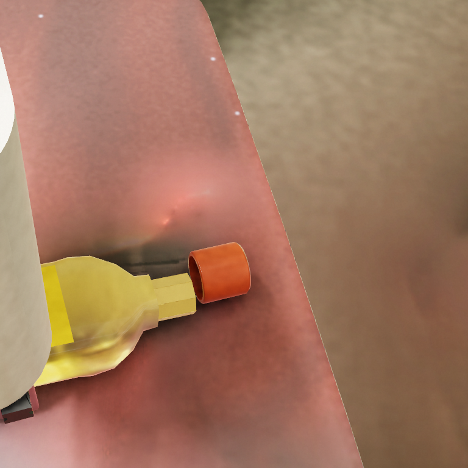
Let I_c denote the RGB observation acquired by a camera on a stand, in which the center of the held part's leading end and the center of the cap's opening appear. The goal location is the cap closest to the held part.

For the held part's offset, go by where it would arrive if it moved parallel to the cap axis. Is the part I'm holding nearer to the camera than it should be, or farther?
It's nearer than it should be.

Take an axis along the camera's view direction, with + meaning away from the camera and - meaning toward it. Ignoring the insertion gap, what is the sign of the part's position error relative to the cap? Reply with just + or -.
-

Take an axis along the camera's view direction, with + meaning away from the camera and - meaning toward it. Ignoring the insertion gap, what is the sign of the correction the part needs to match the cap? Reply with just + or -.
+

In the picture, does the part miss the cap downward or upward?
It misses downward in the picture.

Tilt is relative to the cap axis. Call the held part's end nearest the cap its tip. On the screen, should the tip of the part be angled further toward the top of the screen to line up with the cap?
Yes

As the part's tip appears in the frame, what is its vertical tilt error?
Tip tilted down
